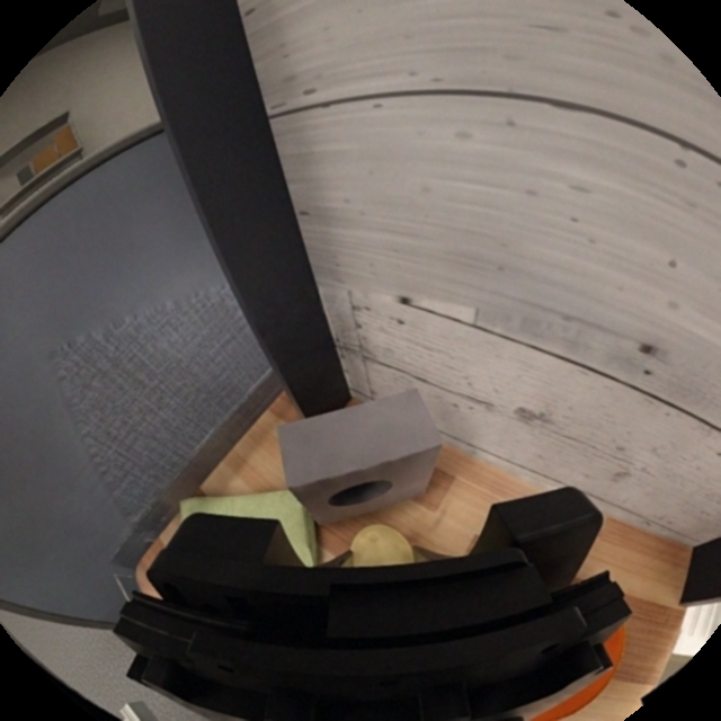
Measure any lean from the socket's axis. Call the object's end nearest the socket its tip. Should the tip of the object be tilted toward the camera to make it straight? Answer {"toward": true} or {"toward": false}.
{"toward": false}
